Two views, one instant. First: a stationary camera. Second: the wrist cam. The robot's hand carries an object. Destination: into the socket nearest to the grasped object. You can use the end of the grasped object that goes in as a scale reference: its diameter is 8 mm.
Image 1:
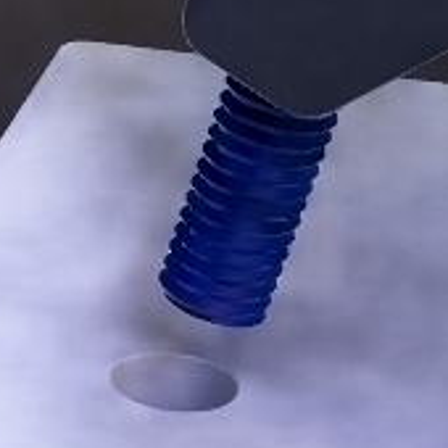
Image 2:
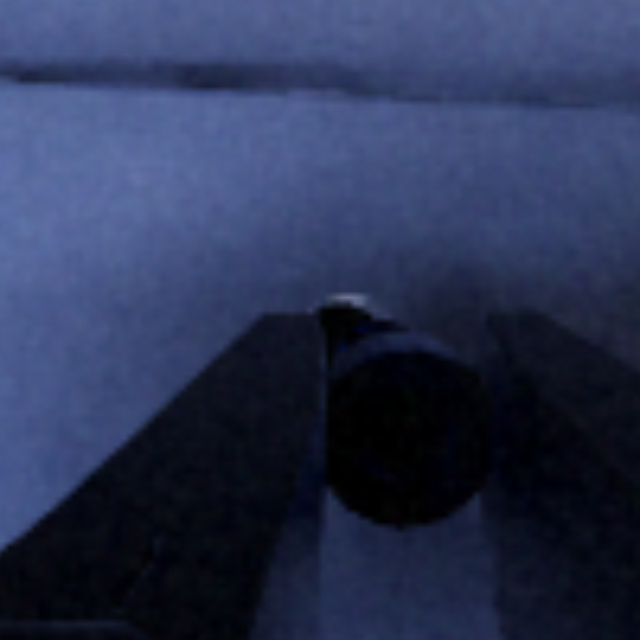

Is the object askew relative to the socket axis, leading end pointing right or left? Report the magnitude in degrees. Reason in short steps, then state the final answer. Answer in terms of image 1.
Leading end at (210, 299)
10 mm back along its center line: (254, 175)
If it were straight, that would be at (227, 170)
The difference has a component of 27.5 px right
At about 14.71 px/mm, that's 27.5 / 14.71 = 1.9 mm
Its tail end leans asin(1.9 / 10) = 11° that way, so its leading end points left
Answer: left, 11°

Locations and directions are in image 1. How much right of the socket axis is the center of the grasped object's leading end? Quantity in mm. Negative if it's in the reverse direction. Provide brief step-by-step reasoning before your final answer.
Leading end at (210, 299), socket at (173, 380)
Gap along the axis ≈ 5.7 mm
Pushed straight in, it lands at (201, 370)
Its miss has a component of 25.9 px right
Scale that way ≈ 14.02 px/mm
Offset = 25.9 / 14.02 = 1.8 mm
Answer: 1.8

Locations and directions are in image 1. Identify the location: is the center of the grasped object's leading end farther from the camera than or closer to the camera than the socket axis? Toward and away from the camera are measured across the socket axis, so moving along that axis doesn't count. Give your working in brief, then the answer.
Leading end at (210, 299), socket at (173, 380)
Gap along the axis ≈ 5.7 mm
Pushed straight in, it lands at (201, 370)
Its miss has a component of 13.6 px farther from the camera
Scale that way ≈ 6.19 px/mm
Offset = 13.6 / 6.19 = 2.2 mm
Answer: farther
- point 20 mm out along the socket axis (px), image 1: (206, 120)
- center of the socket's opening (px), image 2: (346, 345)
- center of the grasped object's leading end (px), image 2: (376, 364)
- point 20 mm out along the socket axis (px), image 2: (359, 341)
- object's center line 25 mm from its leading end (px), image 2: (402, 429)
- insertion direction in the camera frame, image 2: [0.01, 0.16, 0.99]
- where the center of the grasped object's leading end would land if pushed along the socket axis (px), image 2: (372, 365)
